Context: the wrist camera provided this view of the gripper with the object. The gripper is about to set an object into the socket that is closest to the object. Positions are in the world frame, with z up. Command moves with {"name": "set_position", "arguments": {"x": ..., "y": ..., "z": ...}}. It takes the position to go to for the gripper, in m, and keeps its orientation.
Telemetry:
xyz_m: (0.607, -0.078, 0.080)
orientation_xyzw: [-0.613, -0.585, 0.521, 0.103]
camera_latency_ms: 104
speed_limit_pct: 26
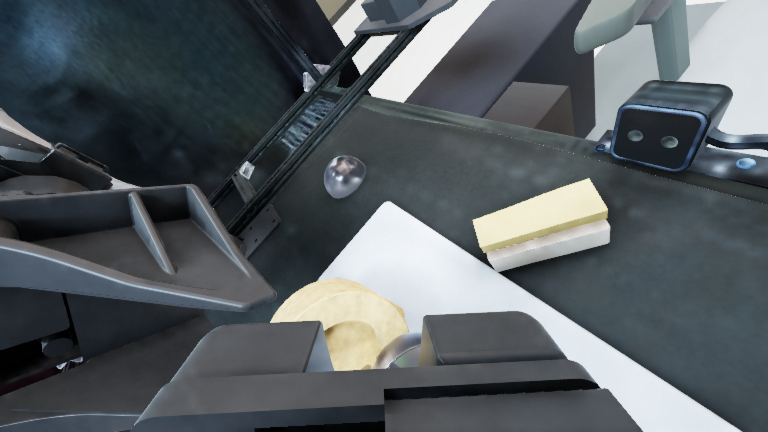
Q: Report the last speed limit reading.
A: 26%
